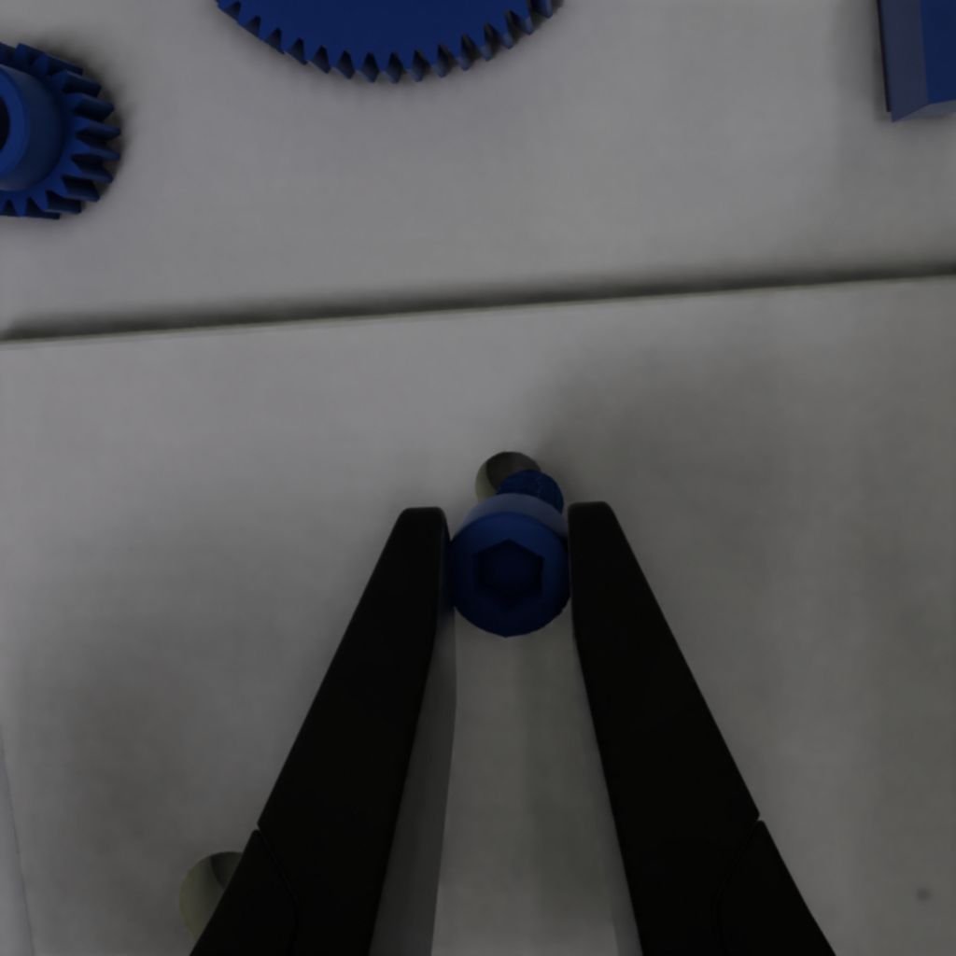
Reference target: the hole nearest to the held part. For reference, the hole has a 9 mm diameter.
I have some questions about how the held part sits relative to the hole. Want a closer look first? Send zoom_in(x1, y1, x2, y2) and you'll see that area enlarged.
zoom_in(460, 380, 690, 610)
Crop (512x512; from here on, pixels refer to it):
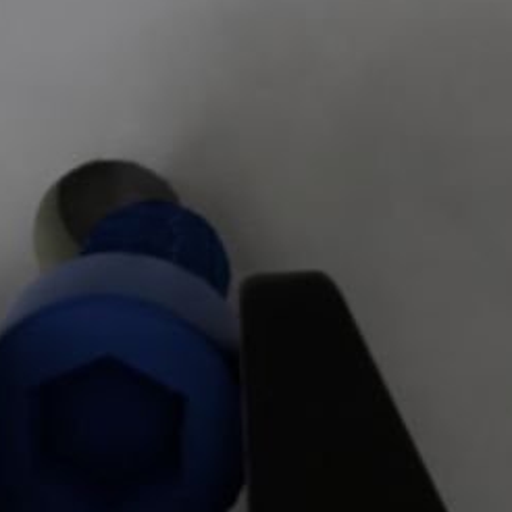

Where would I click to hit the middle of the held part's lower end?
[154, 271]

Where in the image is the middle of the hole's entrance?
[111, 237]

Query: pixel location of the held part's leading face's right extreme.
[230, 273]

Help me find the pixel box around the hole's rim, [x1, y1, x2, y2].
[34, 161, 188, 312]

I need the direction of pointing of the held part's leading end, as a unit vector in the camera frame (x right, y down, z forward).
[0.12, -0.24, 0.96]

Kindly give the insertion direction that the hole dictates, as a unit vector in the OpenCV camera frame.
[0.10, -0.18, 0.98]

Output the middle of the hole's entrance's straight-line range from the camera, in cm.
14.9 cm

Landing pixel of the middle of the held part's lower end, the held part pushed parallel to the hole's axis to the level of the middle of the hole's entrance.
[163, 238]

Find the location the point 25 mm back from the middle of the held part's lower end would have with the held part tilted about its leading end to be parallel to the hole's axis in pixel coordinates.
[121, 381]

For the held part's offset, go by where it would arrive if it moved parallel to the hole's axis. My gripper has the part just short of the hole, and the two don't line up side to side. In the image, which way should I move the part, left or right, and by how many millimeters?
Left, 3.1 mm

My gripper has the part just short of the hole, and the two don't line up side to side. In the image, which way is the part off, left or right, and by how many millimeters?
Right, 3.1 mm

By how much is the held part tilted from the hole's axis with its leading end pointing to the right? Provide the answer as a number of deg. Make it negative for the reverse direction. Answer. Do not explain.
1

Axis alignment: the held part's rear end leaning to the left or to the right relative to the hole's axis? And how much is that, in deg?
left, 1°

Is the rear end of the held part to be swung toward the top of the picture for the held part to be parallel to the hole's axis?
yes
